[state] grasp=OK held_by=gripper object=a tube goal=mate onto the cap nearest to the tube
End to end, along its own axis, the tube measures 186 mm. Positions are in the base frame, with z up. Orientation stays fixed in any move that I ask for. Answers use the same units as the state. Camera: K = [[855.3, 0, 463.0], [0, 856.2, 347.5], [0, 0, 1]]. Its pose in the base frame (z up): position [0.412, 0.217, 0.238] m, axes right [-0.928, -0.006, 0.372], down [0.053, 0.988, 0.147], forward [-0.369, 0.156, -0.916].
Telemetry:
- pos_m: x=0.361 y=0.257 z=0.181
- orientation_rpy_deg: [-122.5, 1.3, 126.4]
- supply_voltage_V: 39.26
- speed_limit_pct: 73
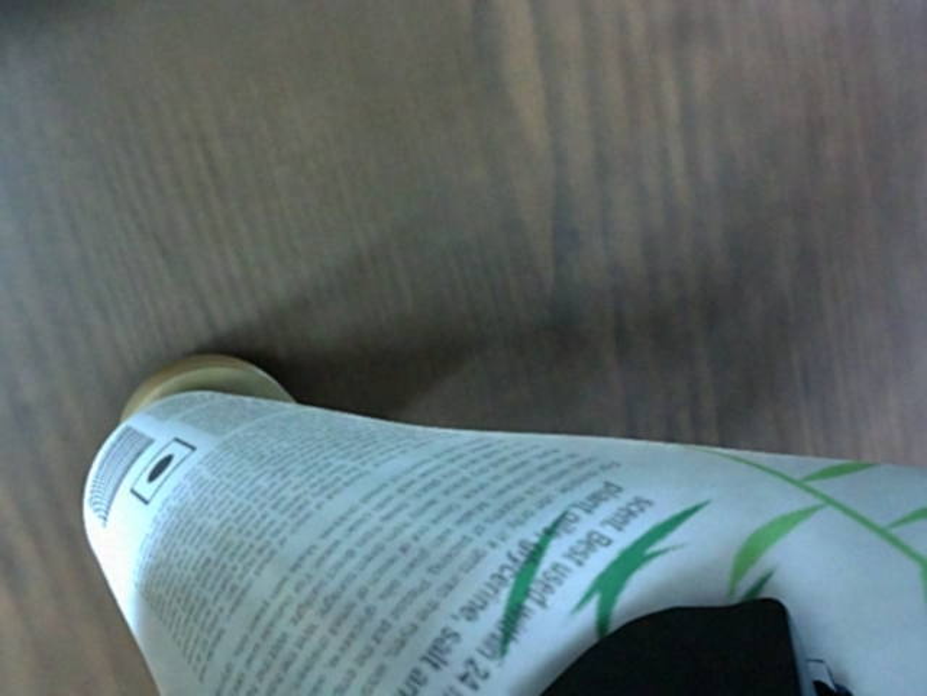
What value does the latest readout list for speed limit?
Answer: 73%
